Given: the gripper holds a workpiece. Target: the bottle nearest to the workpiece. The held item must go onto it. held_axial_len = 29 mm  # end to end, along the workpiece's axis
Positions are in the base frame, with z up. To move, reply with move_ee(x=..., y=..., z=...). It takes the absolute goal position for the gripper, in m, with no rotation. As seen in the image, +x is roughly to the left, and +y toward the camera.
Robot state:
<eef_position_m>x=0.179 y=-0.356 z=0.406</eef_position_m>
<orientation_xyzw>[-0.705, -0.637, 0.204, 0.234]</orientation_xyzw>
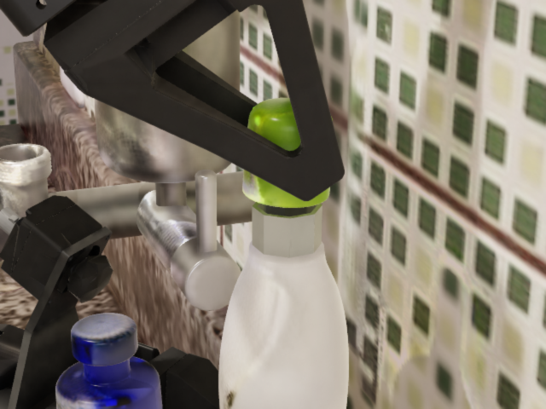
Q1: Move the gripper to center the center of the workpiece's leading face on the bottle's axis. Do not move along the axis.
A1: move_ee(x=0.179, y=-0.354, z=0.406)
